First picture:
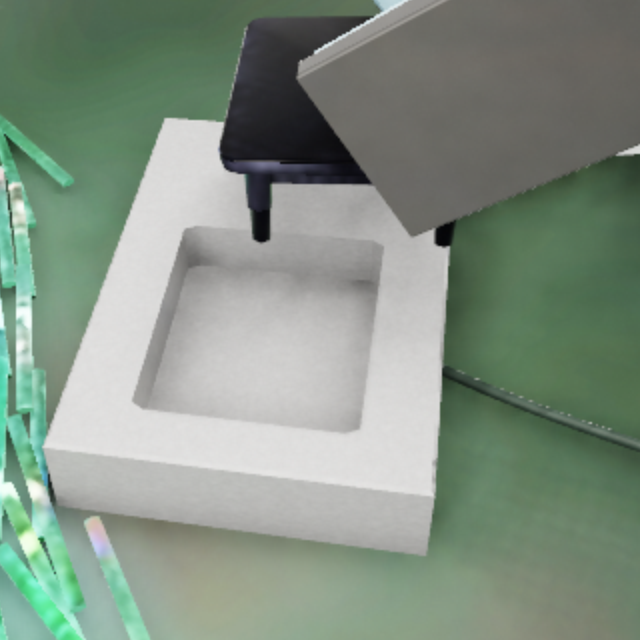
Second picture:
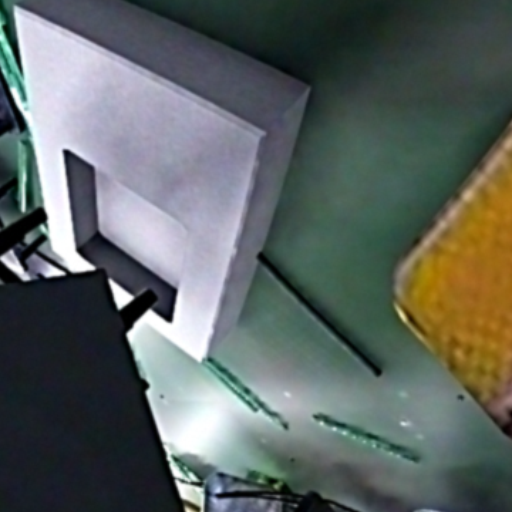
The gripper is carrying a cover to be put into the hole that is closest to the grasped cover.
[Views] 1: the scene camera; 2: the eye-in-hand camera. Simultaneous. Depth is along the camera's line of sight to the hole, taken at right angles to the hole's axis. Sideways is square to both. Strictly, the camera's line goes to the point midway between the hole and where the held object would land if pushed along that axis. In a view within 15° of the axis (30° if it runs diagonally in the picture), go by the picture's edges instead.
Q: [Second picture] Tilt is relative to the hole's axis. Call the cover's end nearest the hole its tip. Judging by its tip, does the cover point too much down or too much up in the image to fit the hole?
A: down
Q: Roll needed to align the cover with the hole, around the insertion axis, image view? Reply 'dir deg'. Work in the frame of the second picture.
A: cw 3
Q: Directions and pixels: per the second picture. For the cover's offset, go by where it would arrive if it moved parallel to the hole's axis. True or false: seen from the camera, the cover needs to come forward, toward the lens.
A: False
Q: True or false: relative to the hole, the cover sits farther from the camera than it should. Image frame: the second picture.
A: False
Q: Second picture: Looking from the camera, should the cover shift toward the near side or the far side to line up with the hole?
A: Far side
